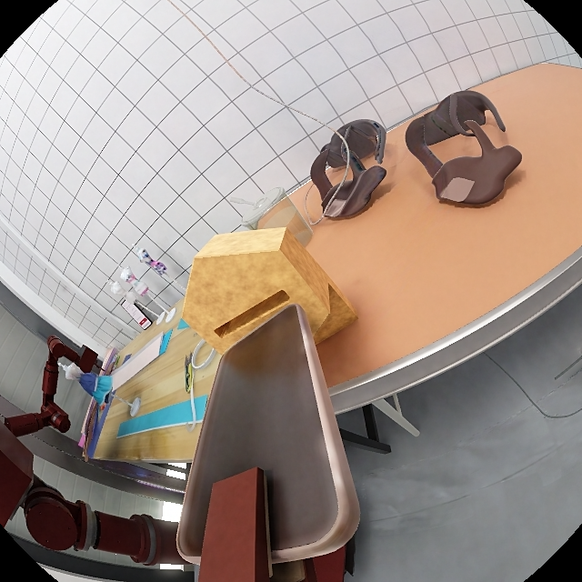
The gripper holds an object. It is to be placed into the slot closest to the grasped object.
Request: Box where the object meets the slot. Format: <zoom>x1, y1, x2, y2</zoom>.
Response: <zoom>150, 250, 420, 520</zoom>
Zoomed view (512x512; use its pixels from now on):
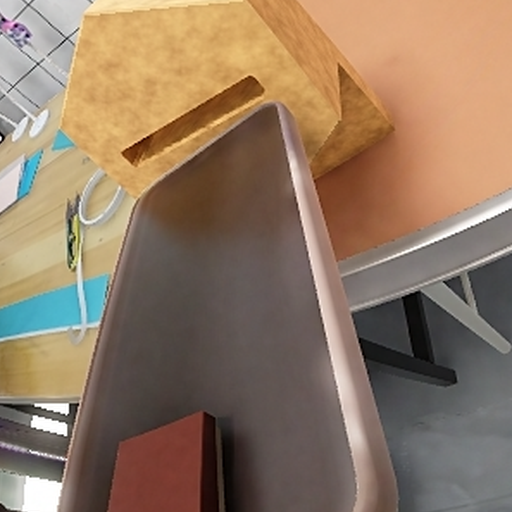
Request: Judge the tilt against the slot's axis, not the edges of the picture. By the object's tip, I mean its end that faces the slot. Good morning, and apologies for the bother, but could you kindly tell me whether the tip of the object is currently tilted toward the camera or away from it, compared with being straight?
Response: Away
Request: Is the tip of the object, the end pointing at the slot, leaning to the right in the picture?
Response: No
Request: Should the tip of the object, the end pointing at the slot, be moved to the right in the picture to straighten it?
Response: Yes
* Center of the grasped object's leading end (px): (210, 154)
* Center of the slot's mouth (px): (187, 126)
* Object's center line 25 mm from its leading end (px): (208, 186)
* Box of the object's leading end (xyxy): [146, 100, 280, 201]
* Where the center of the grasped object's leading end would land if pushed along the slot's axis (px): (215, 134)
